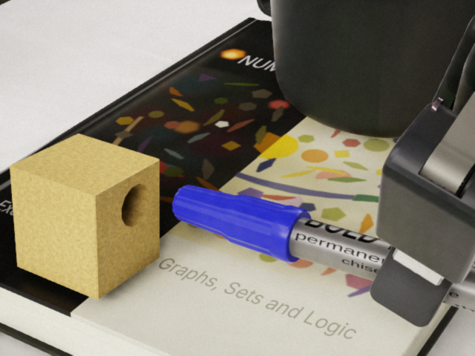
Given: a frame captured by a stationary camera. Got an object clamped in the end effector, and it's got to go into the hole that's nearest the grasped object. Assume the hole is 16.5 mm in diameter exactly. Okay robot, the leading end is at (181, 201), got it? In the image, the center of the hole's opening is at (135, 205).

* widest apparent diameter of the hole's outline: 45 px
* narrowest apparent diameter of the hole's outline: 24 px
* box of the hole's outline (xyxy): [121, 183, 149, 226]
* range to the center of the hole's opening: 36.2 cm
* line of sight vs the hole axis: 56°
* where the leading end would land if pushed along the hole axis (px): (149, 190)
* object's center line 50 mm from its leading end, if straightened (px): (298, 241)

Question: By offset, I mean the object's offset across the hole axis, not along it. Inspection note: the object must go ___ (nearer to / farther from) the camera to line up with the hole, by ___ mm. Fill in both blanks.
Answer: Nearer to, 5.3 mm

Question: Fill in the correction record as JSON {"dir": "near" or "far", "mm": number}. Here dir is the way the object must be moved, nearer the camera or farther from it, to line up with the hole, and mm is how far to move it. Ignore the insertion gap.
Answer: {"dir": "near", "mm": 5.3}

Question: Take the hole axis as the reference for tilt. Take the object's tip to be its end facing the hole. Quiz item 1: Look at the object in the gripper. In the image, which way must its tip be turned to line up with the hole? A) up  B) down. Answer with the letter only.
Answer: A

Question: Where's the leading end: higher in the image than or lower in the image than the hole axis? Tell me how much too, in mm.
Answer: higher, 6.9 mm

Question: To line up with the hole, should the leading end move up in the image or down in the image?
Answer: down
